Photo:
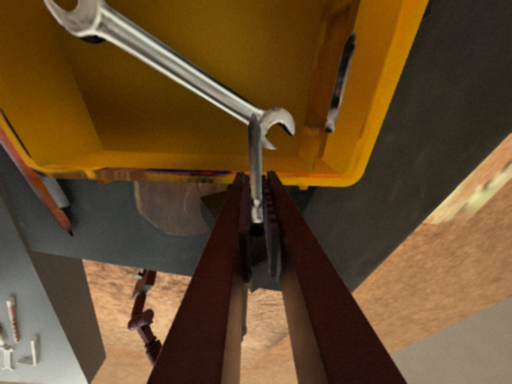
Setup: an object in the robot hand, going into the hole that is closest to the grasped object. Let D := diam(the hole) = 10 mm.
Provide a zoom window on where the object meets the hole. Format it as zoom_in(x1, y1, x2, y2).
zoom_in(200, 170, 300, 270)
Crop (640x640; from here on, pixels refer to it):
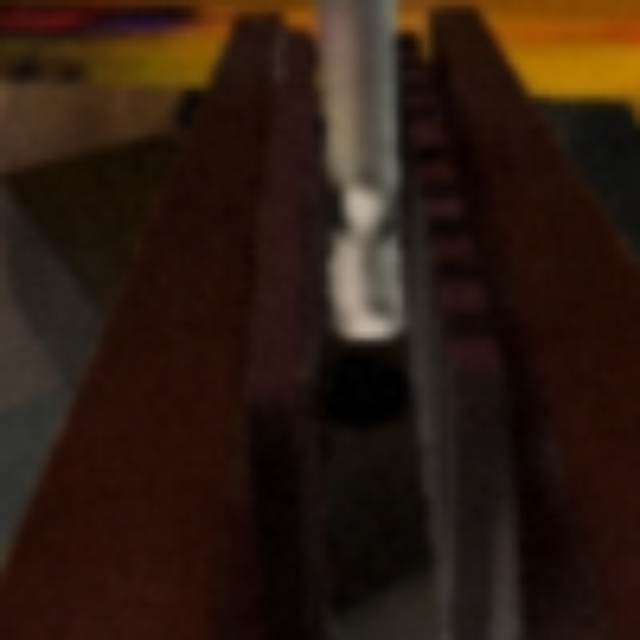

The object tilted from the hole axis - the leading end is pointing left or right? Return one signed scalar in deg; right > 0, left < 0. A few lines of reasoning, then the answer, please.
Leading end at (368, 325)
20 mm back along its center line: (360, 96)
If it were straight, that would be at (379, 112)
The difference has a component of 20.0 px left
At about 12.86 px/mm, that's 20.0 / 12.86 = 1.6 mm
Its tail end leans asin(1.6 / 20) = 5° that way, so its leading end points right
So: +5

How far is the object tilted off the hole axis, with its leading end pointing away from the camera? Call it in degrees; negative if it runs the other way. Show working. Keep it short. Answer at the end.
Leading end at (368, 325)
20 mm back along its center line: (360, 96)
If it were straight, that would be at (379, 112)
The difference has a component of 19.9 px away from the camera
At about 5.32 px/mm, that's 19.9 / 5.32 = 3.7 mm
Its tail end leans asin(3.7 / 20) = 11° that way, so its leading end points toward the camera
So: -11

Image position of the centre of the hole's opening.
(357, 389)

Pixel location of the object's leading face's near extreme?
(367, 342)

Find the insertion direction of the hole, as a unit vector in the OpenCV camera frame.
[-0.04, 0.89, 0.45]

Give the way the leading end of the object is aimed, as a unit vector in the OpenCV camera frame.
[0.04, 0.96, 0.27]

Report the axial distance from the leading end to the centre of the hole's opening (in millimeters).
7.2

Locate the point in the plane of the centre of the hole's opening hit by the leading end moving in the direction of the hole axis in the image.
(365, 391)
